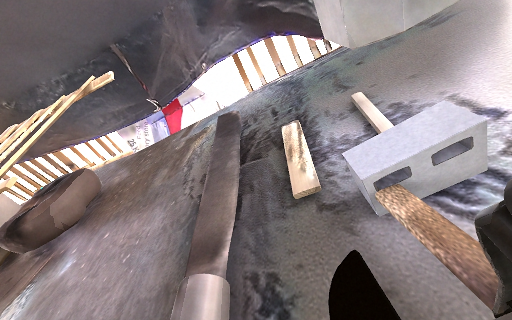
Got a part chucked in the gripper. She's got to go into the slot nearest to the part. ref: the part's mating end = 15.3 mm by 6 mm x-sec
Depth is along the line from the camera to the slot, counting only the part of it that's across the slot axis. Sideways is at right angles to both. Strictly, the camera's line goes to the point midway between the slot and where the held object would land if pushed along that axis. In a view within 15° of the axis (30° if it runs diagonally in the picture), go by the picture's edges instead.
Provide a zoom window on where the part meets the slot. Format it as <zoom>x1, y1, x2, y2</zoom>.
<zoom>350, 120, 510, 280</zoom>
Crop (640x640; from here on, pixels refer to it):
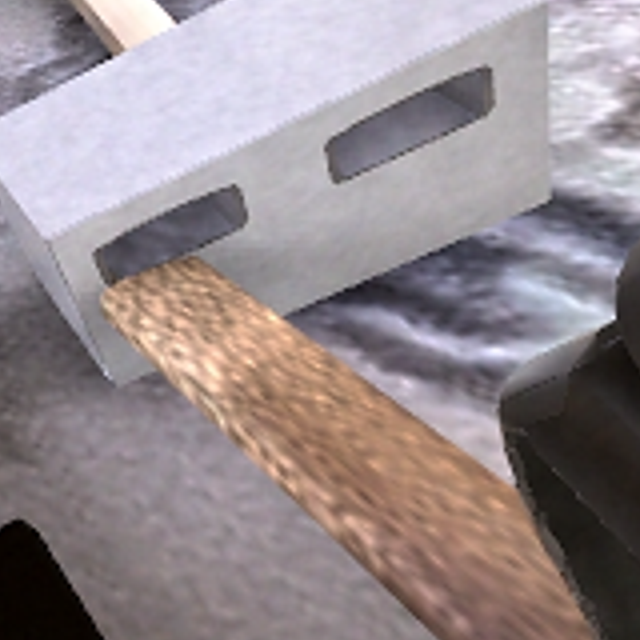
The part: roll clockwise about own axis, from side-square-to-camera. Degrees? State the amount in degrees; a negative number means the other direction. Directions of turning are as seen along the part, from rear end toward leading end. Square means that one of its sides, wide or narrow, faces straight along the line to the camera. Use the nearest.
+31.4
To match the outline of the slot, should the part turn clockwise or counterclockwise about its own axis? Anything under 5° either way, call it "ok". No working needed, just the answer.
Counterclockwise
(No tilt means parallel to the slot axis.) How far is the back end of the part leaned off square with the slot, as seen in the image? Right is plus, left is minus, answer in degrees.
8.4°
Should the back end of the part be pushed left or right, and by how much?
Left, 8.4°
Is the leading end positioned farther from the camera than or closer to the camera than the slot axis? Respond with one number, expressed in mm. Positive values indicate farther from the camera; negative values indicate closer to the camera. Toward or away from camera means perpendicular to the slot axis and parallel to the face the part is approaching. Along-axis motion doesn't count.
+4
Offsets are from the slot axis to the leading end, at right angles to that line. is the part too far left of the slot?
yes
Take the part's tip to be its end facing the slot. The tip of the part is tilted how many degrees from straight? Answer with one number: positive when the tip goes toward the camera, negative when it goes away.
-2.0°
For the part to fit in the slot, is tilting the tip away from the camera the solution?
No
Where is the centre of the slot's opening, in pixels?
(169, 236)
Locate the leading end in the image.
(149, 285)
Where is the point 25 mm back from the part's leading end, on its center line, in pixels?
(292, 405)
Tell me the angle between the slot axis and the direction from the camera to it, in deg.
51.9
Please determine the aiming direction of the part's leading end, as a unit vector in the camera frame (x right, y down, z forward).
[-0.16, -0.44, 0.88]
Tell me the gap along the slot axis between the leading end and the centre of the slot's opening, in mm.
2
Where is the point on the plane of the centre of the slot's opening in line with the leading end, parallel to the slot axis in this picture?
(143, 277)
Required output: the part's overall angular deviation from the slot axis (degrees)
8.6
